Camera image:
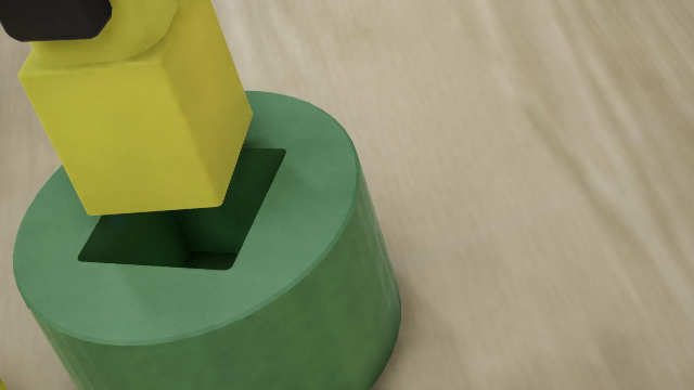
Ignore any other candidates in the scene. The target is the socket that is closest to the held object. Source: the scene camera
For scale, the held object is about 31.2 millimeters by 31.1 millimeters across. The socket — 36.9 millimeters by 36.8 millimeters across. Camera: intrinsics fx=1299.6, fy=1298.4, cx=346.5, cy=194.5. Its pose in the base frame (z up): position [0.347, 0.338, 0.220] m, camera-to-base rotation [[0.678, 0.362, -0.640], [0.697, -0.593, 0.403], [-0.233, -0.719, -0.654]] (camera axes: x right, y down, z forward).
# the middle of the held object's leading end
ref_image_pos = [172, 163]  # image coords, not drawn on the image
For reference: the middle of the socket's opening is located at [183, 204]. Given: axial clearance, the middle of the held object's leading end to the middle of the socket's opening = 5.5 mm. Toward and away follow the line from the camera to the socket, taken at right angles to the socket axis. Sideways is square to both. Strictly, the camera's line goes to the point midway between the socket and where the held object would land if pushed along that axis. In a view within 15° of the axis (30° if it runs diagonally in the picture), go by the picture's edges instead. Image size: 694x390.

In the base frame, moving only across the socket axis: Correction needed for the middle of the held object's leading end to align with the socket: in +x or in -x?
+x

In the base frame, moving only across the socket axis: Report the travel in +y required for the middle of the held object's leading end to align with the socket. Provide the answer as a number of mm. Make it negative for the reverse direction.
-4.2

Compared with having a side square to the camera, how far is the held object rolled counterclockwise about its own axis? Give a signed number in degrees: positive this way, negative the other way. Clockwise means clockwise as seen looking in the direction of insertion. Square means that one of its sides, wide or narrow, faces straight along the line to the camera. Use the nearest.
-30

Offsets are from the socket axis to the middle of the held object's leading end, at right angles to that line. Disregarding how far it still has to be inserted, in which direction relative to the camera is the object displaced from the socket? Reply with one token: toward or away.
away

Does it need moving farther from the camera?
No.

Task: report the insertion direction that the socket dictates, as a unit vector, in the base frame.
[0.00, 0.00, -1.00]

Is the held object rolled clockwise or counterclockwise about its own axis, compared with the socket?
counterclockwise

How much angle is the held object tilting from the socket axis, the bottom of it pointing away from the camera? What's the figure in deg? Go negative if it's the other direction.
-2

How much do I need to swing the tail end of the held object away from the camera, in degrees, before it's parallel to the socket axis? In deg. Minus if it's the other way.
-2
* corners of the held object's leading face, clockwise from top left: [127, 124], [254, 112], [222, 207], [86, 217]
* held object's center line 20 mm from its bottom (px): [141, 91]
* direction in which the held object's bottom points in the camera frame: [0.24, 0.74, 0.63]
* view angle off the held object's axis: 55 degrees
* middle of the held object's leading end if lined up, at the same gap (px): [175, 185]
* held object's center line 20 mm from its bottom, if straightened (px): [141, 93]
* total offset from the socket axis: 7.7 mm
